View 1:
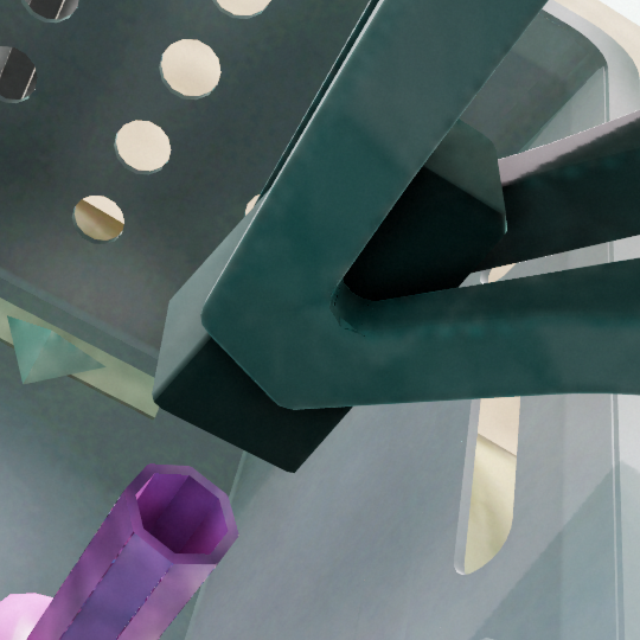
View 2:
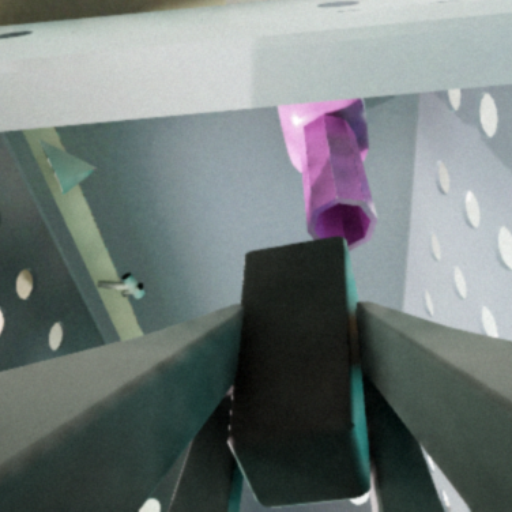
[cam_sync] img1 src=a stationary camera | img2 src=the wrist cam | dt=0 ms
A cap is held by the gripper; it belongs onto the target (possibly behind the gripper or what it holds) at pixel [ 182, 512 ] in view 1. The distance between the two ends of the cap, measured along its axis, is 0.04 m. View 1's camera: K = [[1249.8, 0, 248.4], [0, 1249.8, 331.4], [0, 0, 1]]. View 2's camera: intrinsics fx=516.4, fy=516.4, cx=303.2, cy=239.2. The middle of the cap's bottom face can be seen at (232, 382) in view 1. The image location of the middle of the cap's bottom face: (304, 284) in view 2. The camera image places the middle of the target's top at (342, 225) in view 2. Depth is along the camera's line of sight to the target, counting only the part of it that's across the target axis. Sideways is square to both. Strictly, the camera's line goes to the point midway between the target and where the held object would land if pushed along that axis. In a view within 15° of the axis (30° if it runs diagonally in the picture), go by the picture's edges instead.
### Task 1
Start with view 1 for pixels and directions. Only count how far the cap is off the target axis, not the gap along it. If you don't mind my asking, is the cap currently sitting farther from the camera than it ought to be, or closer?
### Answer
farther
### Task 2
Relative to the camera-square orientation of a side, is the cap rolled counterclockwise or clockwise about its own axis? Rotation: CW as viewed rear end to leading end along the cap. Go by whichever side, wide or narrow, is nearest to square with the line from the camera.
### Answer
Counterclockwise
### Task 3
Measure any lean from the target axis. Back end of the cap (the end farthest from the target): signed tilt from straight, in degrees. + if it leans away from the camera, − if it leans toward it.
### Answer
4°
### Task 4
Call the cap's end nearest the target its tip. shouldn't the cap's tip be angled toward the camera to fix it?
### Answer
no
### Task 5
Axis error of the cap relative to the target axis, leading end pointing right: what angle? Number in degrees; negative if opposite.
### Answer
-6
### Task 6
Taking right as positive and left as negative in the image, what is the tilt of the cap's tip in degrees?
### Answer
-6°
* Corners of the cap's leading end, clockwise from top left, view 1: (170, 293), (303, 364), (297, 477), (149, 402)
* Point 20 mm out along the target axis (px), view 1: (255, 412)
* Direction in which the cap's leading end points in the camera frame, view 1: [-0.54, 0.62, 0.57]
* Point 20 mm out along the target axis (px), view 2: (354, 292)
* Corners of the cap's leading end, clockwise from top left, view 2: (242, 252), (345, 234), (361, 313), (268, 327)
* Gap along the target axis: 14.2 mm
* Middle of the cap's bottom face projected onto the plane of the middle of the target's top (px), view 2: (300, 238)
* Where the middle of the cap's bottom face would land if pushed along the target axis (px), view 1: (183, 452)
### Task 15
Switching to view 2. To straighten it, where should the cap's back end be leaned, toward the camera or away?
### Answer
It should be leaned away from the camera.
